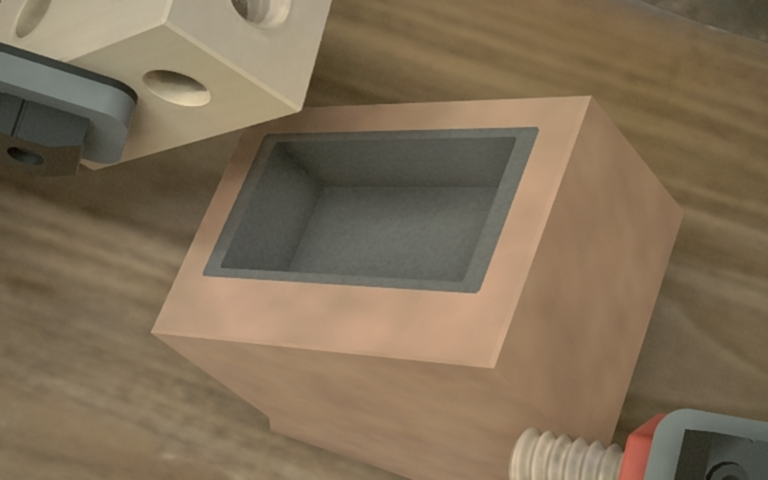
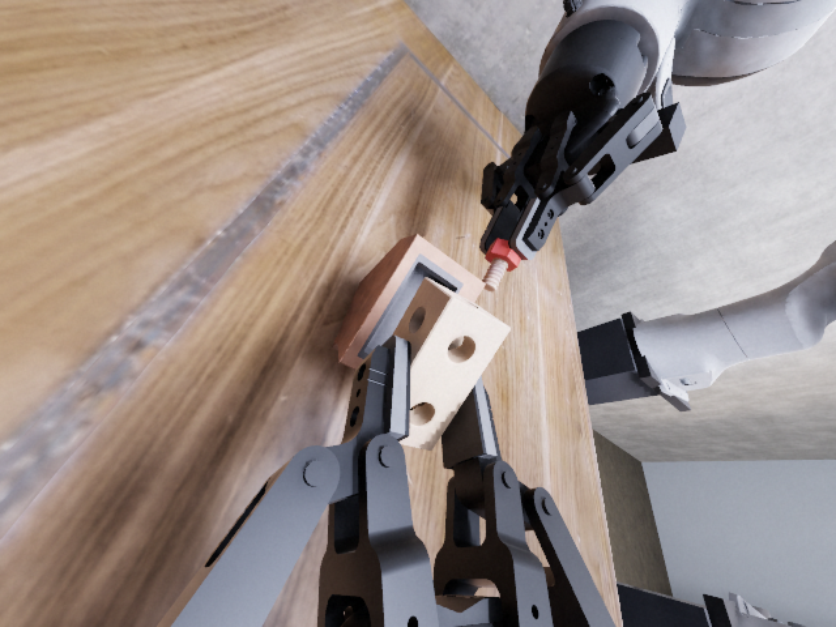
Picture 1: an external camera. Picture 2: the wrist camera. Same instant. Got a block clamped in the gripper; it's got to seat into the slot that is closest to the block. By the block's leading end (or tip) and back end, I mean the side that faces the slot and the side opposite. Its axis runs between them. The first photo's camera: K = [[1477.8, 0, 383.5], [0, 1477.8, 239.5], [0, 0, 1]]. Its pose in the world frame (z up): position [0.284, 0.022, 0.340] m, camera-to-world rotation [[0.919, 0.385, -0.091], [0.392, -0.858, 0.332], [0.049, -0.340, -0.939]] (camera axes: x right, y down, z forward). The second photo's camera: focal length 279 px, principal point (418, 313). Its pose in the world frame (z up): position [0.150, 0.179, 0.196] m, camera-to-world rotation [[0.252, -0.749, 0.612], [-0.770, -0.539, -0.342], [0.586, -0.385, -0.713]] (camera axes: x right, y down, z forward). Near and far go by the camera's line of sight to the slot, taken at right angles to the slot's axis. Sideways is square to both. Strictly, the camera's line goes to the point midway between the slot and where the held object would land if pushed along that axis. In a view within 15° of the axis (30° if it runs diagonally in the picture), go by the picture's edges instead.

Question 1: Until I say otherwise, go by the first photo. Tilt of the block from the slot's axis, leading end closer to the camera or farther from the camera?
Closer
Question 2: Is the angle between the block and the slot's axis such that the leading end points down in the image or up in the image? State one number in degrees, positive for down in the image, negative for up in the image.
-9
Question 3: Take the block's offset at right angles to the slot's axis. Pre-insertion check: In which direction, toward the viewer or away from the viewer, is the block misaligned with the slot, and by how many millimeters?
Away from the viewer, 9.6 mm
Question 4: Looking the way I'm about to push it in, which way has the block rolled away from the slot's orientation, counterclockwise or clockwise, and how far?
Counterclockwise, 5°.
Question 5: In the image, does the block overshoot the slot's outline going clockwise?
No.
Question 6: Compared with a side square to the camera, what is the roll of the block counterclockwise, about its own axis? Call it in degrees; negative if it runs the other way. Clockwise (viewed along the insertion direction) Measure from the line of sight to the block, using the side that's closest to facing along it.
30
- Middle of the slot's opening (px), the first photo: (361, 205)
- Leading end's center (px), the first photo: (212, 73)
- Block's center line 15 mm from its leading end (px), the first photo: (147, 32)
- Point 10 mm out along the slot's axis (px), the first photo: (331, 178)
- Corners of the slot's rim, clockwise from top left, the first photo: (275, 141), (517, 136), (462, 282), (219, 267)
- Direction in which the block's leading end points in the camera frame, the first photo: [0.69, 0.42, 0.60]
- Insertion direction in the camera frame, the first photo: [0.55, 0.51, 0.67]
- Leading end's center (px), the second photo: (418, 347)
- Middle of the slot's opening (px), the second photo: (412, 318)
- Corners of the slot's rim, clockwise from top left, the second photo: (418, 261), (458, 288), (406, 373), (363, 351)
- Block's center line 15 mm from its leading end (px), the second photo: (428, 363)
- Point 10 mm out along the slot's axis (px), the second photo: (416, 322)
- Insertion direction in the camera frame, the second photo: [-0.29, -0.18, 0.94]
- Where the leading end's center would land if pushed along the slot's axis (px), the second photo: (399, 328)
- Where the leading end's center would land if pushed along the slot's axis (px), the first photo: (335, 187)
